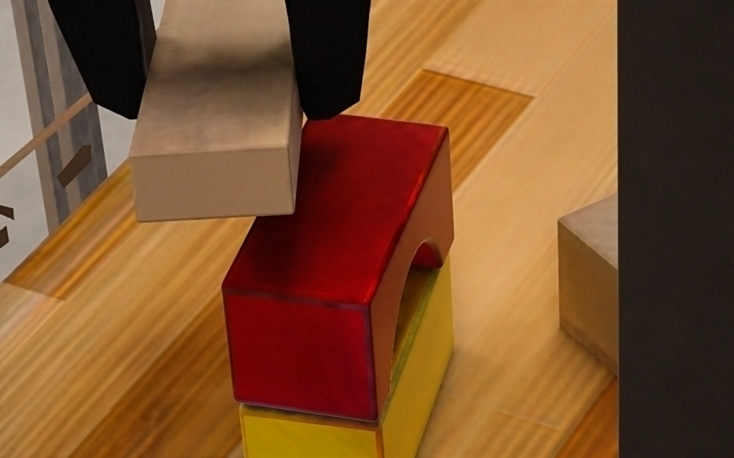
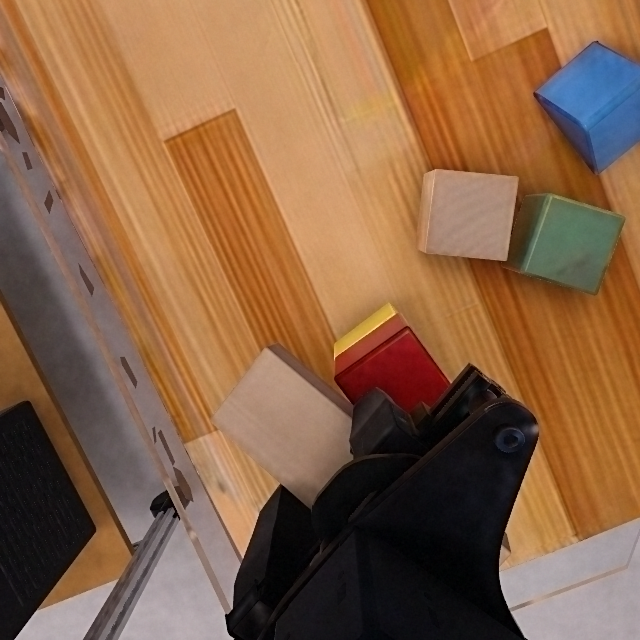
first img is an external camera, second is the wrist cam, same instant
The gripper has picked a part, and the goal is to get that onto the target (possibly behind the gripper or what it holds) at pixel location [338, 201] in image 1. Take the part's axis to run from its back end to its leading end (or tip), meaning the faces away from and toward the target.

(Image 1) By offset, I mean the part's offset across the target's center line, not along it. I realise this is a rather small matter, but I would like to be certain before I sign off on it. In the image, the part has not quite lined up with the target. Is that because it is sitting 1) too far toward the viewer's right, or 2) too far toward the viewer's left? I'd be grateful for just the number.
2
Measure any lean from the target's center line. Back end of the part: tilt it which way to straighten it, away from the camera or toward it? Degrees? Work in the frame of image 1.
Toward the camera, 12°
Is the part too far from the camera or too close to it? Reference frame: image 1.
Too far from the camera, by 13 mm.
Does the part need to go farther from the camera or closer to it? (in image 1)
Closer to the camera, by 13 mm.
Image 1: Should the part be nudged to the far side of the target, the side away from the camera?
No
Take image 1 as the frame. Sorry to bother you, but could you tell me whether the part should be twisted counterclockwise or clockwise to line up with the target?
Clockwise
